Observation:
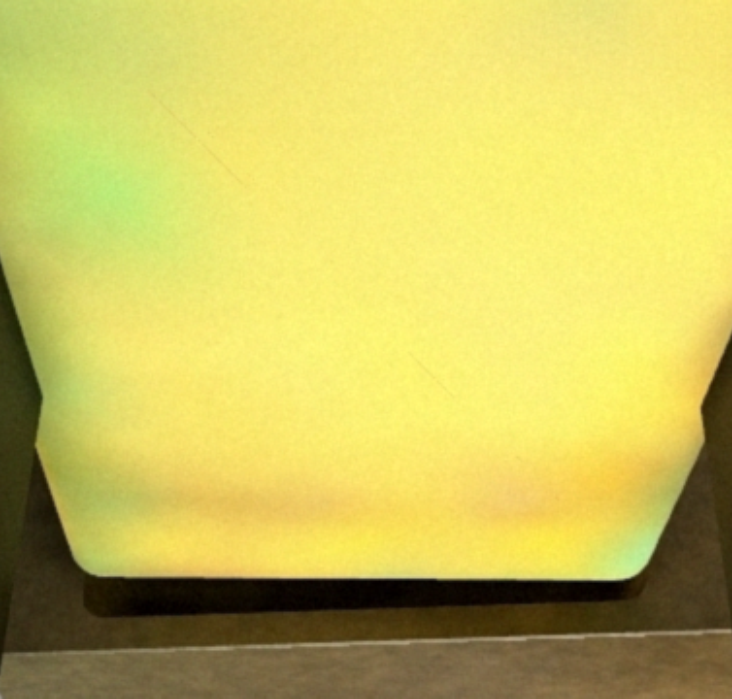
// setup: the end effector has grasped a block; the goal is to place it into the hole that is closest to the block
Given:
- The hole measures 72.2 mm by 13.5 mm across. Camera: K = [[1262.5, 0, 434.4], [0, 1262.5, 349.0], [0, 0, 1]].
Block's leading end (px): [363, 544]
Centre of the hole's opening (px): [364, 560]
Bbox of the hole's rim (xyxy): [78, 505, 650, 618]
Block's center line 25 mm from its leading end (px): [371, 436]
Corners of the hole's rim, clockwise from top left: [93, 524], [638, 505], [650, 599], [78, 618]
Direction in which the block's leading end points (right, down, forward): [-0.08, 0.60, 0.80]
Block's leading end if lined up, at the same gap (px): [361, 543]
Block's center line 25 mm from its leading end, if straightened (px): [346, 435]
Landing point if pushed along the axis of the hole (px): [366, 561]

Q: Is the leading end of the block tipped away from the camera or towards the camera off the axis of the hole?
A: Away

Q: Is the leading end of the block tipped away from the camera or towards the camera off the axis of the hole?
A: Away

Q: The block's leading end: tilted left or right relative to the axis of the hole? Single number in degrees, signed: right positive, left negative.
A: -6

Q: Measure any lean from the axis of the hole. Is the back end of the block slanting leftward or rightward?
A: It slants rightward.

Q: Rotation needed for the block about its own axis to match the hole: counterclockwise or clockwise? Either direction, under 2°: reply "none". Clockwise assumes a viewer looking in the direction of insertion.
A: none

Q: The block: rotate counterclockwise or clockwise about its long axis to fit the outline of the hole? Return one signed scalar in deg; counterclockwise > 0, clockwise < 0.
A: -1
